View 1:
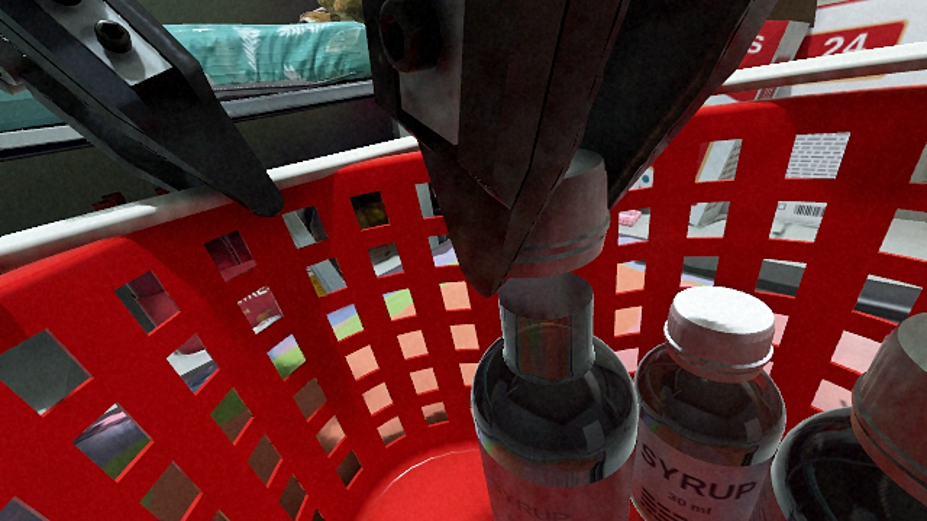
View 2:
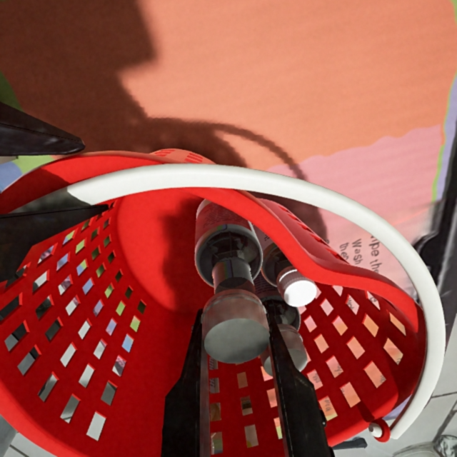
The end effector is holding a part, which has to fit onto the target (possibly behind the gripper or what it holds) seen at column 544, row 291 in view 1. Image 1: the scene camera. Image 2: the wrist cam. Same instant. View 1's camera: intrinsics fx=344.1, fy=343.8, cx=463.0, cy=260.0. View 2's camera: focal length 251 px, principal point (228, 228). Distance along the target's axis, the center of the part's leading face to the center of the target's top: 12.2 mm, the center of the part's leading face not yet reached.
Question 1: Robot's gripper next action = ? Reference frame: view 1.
Shift the part 2 mm right and 1 mm to the far side. Then guide it straight on.
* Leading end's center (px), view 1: (531, 244)
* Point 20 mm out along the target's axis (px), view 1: (539, 205)
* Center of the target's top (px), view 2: (235, 293)
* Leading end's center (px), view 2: (233, 311)
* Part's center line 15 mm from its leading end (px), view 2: (236, 339)
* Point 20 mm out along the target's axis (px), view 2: (240, 325)
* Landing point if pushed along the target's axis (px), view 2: (230, 293)
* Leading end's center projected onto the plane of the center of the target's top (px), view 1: (535, 294)

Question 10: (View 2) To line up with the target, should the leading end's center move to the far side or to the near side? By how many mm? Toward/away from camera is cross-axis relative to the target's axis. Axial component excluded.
Far side, 1 mm
